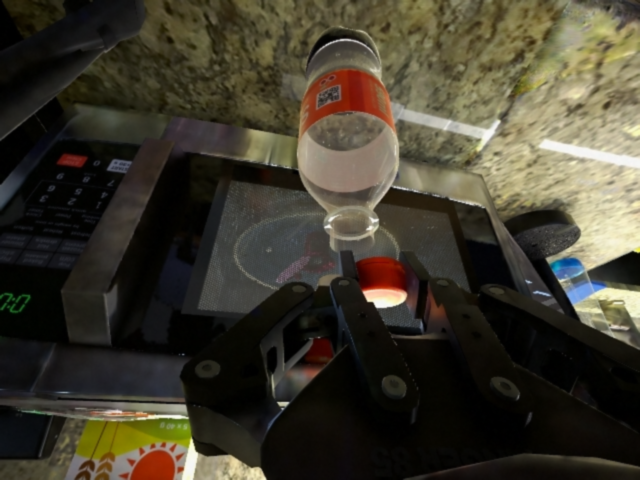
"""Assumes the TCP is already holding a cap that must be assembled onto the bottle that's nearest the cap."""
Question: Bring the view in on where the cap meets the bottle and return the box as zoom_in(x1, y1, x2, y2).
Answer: zoom_in(280, 180, 430, 330)
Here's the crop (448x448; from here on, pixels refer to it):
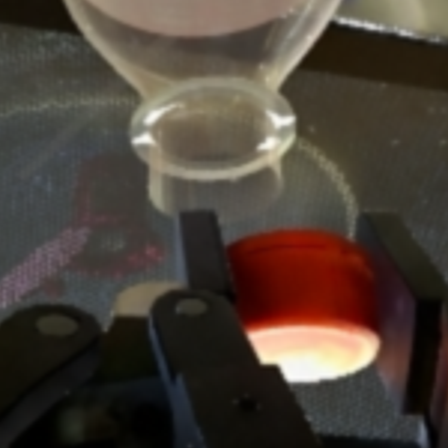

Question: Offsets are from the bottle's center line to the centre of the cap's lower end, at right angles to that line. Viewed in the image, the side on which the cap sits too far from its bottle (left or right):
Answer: Right

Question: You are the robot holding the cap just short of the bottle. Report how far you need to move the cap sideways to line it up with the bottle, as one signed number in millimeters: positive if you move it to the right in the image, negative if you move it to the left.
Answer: -12.5 mm

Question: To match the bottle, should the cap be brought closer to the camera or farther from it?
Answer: Closer

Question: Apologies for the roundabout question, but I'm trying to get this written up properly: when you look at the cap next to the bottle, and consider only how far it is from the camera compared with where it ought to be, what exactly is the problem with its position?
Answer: It's too far from the camera

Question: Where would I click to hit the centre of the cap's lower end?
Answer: (288, 268)

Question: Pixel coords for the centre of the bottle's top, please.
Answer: (212, 136)

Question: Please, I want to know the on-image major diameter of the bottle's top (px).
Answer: 166 px

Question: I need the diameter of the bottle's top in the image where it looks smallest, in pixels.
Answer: 97 px

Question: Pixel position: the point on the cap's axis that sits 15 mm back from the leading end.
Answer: (295, 345)

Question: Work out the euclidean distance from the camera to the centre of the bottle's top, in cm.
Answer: 17.3 cm

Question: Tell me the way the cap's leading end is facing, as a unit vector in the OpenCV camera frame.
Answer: [0.03, -0.84, 0.54]

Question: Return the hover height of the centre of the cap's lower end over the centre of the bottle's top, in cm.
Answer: 2.81 cm

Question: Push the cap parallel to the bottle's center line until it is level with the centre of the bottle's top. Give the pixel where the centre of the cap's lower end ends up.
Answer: (275, 145)
